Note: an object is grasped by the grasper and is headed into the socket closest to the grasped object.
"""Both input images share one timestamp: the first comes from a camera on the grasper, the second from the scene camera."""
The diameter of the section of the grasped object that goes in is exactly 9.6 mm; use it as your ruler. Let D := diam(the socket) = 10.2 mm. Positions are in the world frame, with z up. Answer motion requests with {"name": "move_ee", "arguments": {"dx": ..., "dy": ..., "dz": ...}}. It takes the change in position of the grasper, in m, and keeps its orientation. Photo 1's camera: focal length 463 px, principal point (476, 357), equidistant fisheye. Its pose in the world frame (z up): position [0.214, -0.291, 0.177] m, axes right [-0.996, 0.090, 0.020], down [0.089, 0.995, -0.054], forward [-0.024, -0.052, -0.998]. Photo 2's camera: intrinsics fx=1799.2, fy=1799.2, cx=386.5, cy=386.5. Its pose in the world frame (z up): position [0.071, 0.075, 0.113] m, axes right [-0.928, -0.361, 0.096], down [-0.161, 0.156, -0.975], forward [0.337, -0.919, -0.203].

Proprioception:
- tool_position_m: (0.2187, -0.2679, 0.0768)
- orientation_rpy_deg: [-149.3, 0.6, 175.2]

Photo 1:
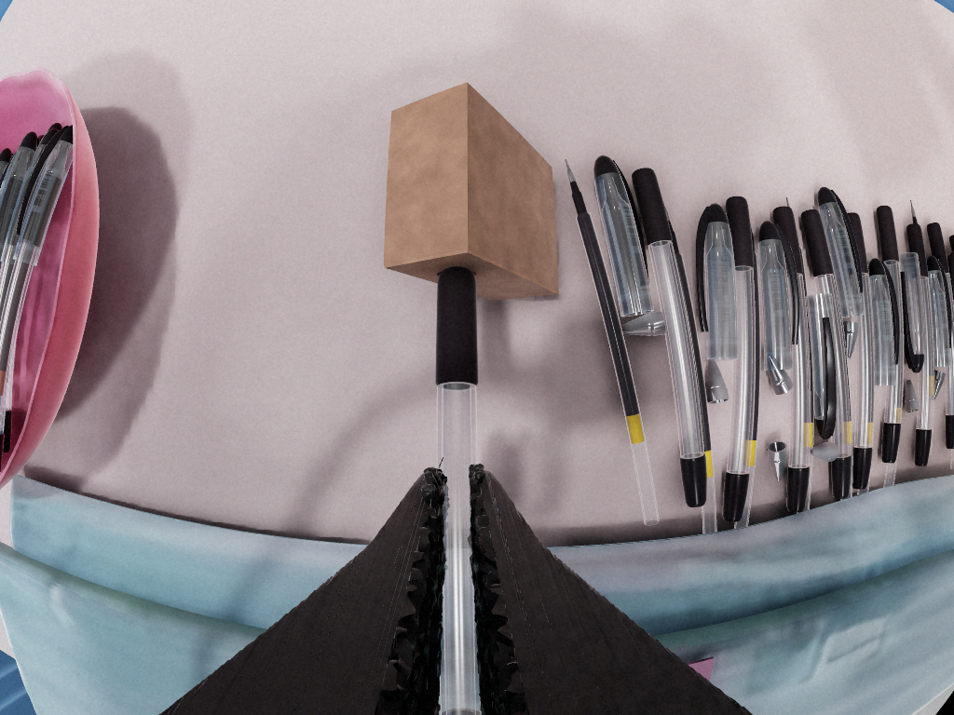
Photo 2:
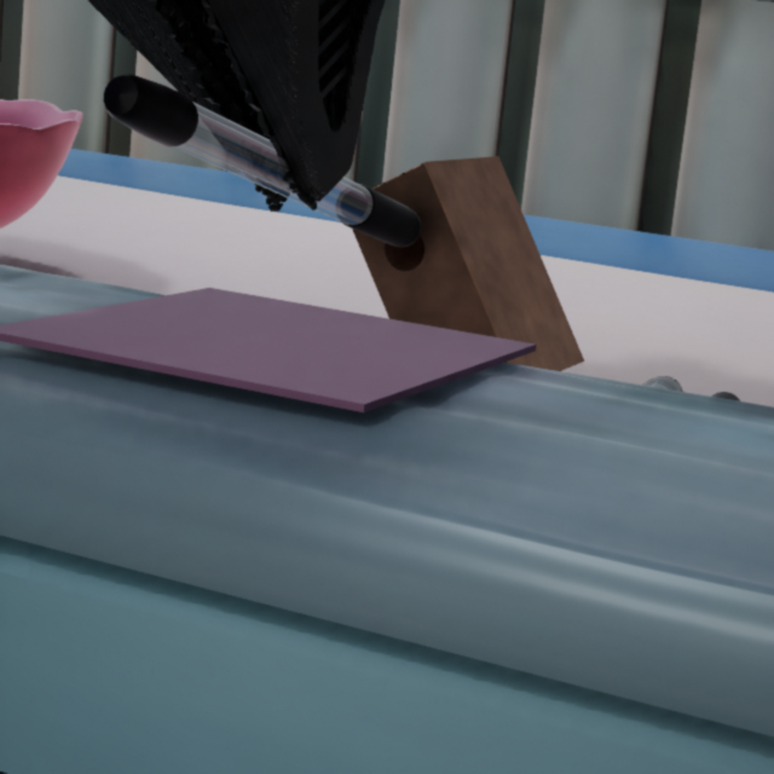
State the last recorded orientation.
[-149.3, 0.6, 175.2]
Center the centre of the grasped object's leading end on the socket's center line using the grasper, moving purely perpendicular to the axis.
{"name": "move_ee", "arguments": {"dx": 0.0001, "dy": 0.0000, "dz": -0.0049}}
